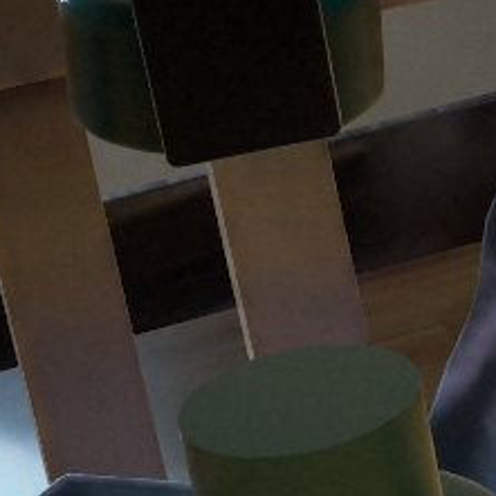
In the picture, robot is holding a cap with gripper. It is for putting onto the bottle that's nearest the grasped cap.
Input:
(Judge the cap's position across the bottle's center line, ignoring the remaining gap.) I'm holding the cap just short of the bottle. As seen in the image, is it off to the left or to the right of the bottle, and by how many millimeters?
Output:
To the left, 1.1 mm
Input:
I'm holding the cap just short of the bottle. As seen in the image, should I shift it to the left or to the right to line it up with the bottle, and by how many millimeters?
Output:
To the right, 1.1 mm
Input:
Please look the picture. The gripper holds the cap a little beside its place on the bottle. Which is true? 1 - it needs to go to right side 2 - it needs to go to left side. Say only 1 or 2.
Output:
1
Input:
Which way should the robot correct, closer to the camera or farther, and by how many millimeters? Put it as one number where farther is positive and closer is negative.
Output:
-17.1 mm
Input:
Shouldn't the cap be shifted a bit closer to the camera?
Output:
Yes
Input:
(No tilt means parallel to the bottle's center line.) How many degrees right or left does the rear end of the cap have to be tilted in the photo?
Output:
6° left.
